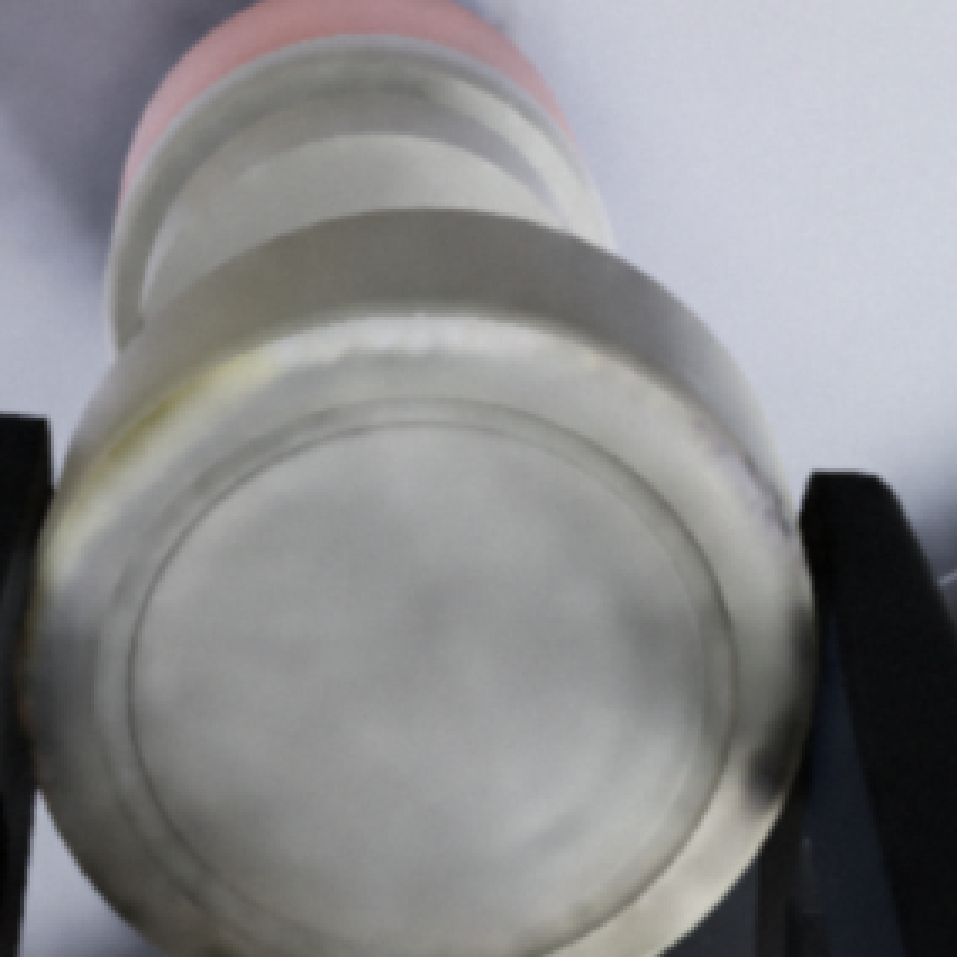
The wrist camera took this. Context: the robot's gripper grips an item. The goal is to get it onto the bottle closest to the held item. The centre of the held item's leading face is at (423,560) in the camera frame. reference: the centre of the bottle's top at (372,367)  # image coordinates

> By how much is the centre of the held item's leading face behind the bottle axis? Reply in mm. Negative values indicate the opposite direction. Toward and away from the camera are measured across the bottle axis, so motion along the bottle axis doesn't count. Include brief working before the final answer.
Leading end at (423,560), bottle at (372,367)
Gap along the axis ≈ 28.8 mm
Pushed straight on, it lands at (400,348)
Its miss has a component of 15.8 px toward the viewer
Scale that way ≈ 18.61 px/mm
Offset = 15.8 / 18.61 = 0.8 mm
=> -0.8
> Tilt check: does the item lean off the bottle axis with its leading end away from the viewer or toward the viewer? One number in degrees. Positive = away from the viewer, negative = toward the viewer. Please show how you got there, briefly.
If it were straight, the item would be seen about 22° from end-on
It's seen about 27° from end-on
Its back end leans 27 - 22 = 5° away from the viewer, so its leading end points toward the viewer
=> -5
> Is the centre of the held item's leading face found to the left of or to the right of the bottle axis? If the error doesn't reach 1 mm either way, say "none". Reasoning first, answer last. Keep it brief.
Leading end at (423,560), bottle at (372,367)
Gap along the axis ≈ 28.8 mm
Pushed straight on, it lands at (400,348)
Its miss has a component of 29.3 px to the right
Scale that way ≈ 19.66 px/mm
Offset = 29.3 / 19.66 = 1.5 mm
=> Right
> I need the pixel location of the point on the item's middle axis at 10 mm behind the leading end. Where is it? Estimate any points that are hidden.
(416,674)
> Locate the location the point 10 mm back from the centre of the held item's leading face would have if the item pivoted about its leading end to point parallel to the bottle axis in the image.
(433,655)
